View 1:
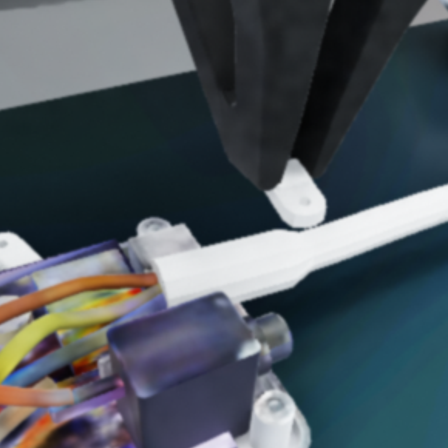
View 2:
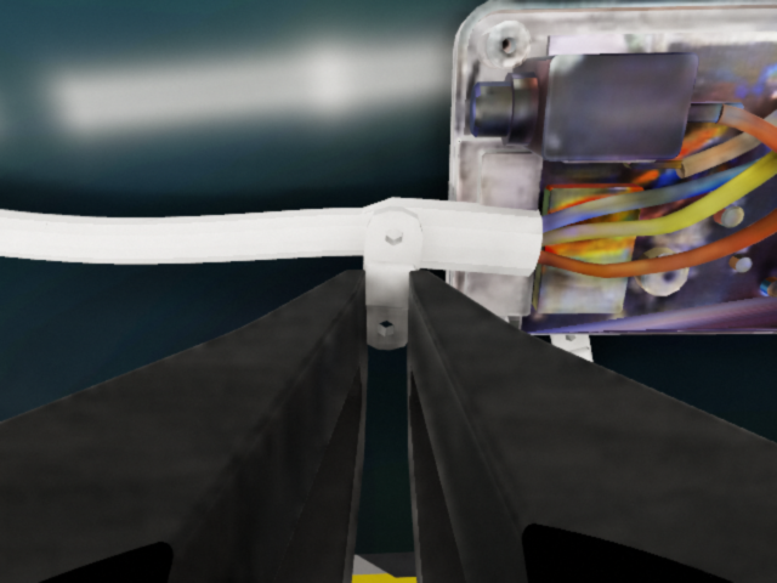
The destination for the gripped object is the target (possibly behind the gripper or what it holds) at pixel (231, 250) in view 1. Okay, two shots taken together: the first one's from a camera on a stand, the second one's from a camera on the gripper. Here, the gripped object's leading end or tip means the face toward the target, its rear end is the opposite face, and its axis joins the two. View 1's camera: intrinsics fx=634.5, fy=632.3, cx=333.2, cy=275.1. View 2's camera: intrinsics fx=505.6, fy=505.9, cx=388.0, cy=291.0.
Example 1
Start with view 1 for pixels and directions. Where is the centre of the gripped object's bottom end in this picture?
(285, 189)
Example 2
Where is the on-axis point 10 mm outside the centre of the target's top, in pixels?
(234, 209)
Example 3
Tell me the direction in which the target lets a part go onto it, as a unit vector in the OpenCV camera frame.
[-0.16, 0.69, 0.71]
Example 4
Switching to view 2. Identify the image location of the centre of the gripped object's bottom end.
(390, 276)
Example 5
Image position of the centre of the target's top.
(457, 246)
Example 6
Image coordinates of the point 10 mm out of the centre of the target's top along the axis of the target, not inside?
(465, 268)
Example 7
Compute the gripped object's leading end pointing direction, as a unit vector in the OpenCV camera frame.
[0.02, -0.38, 0.93]
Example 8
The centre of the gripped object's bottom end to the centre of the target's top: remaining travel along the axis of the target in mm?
10.2 mm
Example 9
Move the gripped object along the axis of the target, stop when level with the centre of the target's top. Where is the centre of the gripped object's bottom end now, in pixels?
(391, 253)
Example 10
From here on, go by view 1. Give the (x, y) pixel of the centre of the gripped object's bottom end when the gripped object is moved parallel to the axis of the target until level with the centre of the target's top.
(279, 230)
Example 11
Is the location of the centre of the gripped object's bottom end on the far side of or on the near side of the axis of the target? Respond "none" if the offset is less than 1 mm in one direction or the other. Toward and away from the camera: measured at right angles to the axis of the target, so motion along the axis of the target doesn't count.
far side
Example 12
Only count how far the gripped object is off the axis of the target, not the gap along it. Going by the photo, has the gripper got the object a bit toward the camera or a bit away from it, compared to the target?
A bit away from the camera, 6.9 mm.
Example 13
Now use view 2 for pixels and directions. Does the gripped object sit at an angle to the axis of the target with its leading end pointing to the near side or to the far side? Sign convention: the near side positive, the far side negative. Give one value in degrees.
-1
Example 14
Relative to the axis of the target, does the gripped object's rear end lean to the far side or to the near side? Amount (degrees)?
near side, 1°
